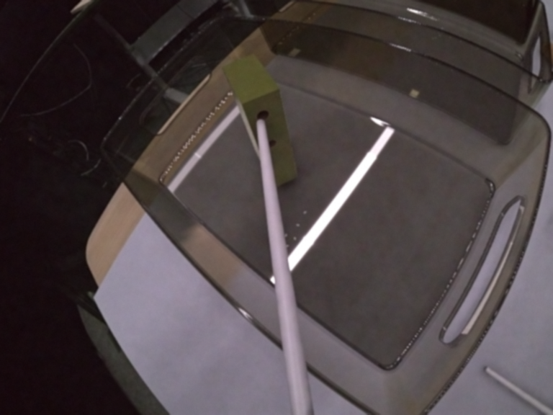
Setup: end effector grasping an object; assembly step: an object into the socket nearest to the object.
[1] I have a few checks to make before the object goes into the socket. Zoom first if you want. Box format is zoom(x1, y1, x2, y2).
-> zoom(210, 70, 310, 170)
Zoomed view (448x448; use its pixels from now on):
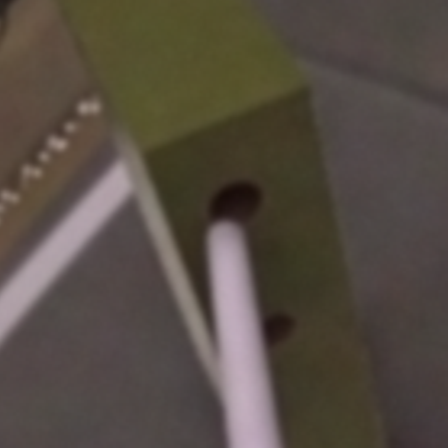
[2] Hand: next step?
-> Swing the object's back end 12° to the right and 10° away from the viewer, pivoting on its leading end. Shift the object 3 mm to the right and 2 mm toward the viewer. Then guide it straight in.
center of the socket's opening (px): (235, 204)
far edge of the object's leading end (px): (231, 245)
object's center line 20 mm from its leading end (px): (241, 351)
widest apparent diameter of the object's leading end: 38 px
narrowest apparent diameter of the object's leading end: 29 px
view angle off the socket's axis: 45°
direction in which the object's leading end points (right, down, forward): [-0.13, -0.83, 0.55]
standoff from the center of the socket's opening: 1 mm
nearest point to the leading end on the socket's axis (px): (240, 212)
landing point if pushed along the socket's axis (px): (220, 223)
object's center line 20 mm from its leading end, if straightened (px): (292, 354)
